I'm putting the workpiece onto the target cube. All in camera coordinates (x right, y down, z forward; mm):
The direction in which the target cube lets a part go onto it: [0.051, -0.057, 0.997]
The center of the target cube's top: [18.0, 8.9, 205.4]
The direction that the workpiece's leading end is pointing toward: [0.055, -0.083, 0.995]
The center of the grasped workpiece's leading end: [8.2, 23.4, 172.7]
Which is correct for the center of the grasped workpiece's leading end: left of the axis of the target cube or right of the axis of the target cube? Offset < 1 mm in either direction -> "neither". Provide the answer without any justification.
left

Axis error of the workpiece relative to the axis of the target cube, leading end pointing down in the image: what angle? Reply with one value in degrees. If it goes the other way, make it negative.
-1

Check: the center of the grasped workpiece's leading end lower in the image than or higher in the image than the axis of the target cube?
lower
